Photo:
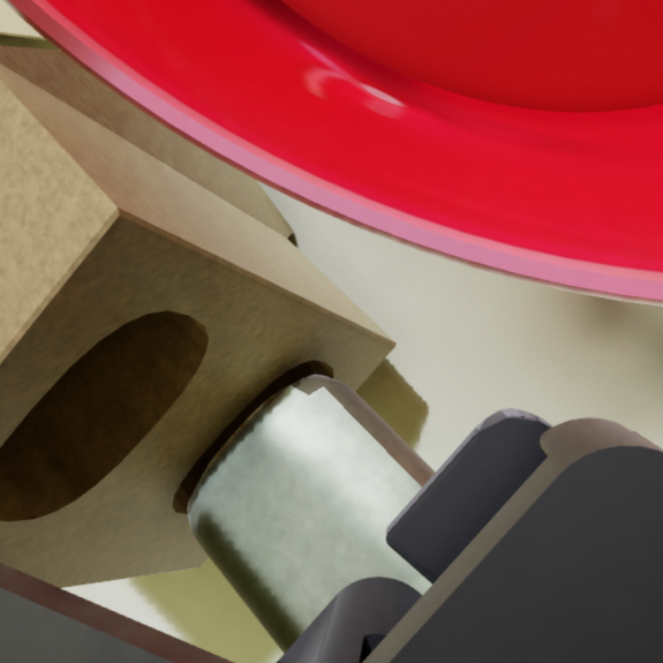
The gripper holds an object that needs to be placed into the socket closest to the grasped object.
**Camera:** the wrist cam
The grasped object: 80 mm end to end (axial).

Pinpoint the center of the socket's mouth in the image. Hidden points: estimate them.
(255, 439)
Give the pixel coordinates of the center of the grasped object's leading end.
(253, 437)
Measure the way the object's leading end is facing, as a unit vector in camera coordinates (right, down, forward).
[-0.65, -0.63, 0.43]
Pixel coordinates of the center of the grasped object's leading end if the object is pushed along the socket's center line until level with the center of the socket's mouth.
(250, 434)
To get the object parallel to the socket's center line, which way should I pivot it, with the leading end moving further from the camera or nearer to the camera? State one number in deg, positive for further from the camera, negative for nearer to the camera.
0
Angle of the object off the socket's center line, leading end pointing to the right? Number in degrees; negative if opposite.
-1
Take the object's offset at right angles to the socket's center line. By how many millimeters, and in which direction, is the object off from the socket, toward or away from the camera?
4.3 mm toward the camera
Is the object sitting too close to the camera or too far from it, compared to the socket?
Too close
